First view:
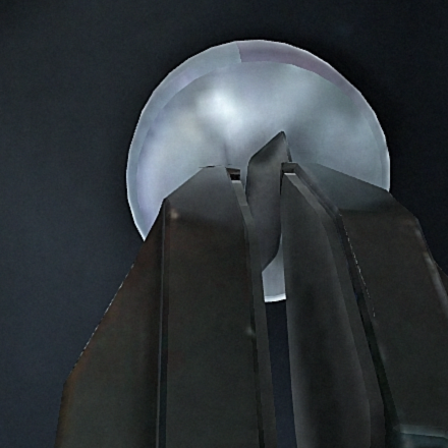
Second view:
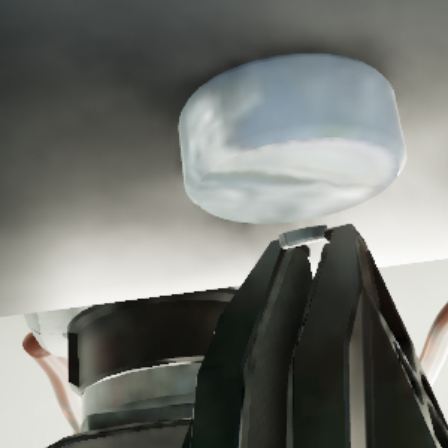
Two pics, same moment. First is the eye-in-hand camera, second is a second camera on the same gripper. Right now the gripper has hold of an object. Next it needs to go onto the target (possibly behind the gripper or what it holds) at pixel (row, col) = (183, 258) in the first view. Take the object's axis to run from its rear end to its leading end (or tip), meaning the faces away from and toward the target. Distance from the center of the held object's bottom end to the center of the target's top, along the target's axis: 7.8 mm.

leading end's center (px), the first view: x=264, y=203
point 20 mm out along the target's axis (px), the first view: x=271, y=230
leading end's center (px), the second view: x=302, y=230
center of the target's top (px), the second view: x=297, y=186
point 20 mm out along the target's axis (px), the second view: x=316, y=303
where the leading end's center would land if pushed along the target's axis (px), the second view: x=295, y=185
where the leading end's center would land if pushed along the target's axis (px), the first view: x=260, y=186

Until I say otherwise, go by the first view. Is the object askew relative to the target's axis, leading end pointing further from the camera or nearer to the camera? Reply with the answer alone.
further

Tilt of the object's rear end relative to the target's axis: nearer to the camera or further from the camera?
nearer

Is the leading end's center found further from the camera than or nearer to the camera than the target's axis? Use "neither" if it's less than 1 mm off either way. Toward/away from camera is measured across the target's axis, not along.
neither
